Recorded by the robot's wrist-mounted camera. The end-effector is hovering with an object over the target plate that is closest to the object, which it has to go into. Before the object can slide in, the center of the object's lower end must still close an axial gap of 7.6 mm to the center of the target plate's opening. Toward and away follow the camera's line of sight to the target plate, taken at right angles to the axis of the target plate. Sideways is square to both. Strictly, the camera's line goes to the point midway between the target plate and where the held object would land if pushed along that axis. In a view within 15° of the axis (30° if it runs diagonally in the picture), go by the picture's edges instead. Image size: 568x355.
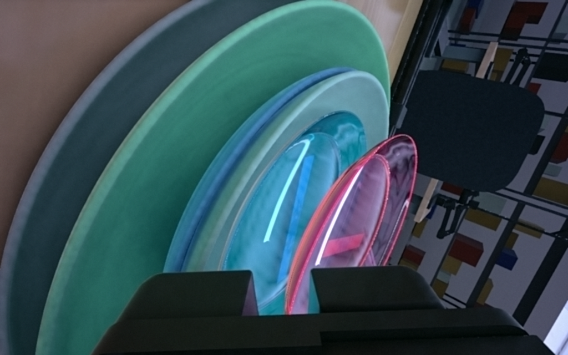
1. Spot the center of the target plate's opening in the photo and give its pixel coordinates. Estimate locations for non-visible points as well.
(318, 242)
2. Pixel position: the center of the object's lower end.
(345, 241)
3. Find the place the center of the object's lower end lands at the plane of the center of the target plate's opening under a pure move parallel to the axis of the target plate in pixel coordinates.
(335, 236)
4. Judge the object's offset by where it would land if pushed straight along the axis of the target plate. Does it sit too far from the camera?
Yes.
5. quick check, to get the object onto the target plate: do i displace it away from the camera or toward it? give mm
toward the camera, 27.3 mm
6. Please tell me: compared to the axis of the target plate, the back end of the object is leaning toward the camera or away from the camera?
Toward
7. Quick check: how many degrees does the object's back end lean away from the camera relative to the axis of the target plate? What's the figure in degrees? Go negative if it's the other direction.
-5
